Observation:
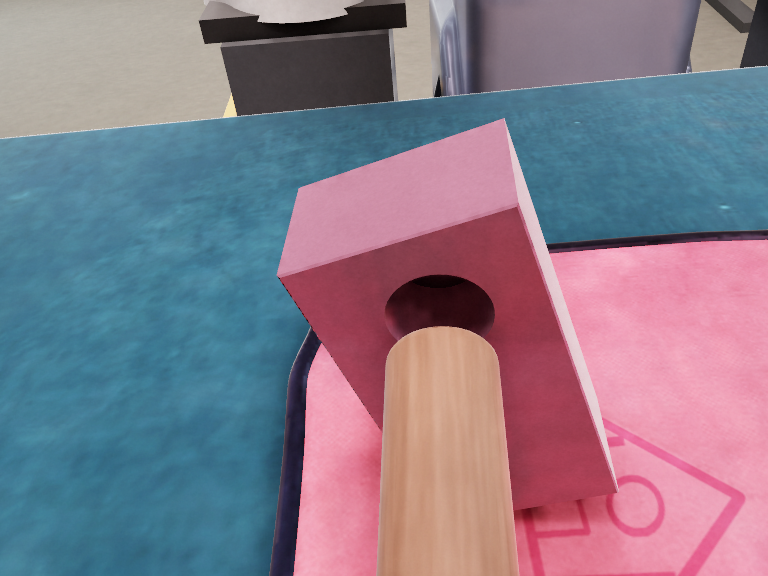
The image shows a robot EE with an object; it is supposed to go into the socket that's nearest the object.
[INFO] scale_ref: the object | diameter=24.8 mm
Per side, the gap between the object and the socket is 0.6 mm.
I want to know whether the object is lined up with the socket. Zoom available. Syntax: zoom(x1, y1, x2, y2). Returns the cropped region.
zoom(230, 156, 650, 576)
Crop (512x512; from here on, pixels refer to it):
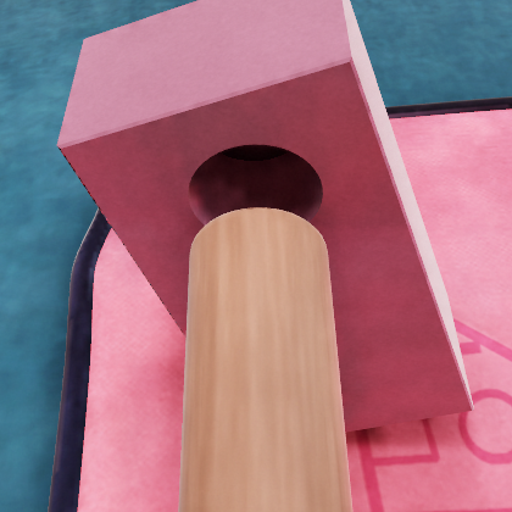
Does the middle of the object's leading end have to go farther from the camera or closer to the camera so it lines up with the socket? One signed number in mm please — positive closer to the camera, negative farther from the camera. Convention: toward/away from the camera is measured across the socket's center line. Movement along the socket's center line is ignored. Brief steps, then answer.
Leading end at [258, 244], socket at [255, 195]
Gap along the axis ≈ 12.4 mm
Pushed straight in, it lands at [257, 197]
Its miss has a component of 2.0 px farther from the camera
Scale that way ≈ 3.72 px/mm
Offset = 2.0 / 3.72 = 0.5 mm
=> 0.5
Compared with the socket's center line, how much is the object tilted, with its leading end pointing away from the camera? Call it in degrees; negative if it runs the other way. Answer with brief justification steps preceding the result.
Leading end at [258, 244]
30 mm back along its center line: [261, 394]
If it were straight, that would be at [260, 386]
The difference has a component of 9.5 px farther from the camera
At about 3.62 px/mm, that's 9.5 / 3.62 = 2.6 mm
Its rear end leans asin(2.6 / 30) = 5° that way, so its leading end points closer to the camera
=> -5
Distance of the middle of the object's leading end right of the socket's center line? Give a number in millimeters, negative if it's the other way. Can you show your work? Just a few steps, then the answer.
Leading end at [258, 244], socket at [255, 195]
Gap along the axis ≈ 12.4 mm
Pushed straight in, it lands at [257, 197]
Its miss has a component of 2.0 px right
Scale that way ≈ 5.17 px/mm
Offset = 2.0 / 5.17 = 0.4 mm
=> 0.4
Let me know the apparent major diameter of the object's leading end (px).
131
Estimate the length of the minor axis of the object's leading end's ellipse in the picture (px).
81
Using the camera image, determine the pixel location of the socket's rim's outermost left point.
[188, 196]
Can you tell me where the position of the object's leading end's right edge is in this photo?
[324, 243]
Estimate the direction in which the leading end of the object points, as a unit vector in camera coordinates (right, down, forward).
[0.04, -0.72, 0.69]
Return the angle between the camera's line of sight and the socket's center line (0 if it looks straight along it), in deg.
44
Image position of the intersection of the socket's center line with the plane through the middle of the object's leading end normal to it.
[255, 242]
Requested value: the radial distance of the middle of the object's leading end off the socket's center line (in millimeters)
0.7
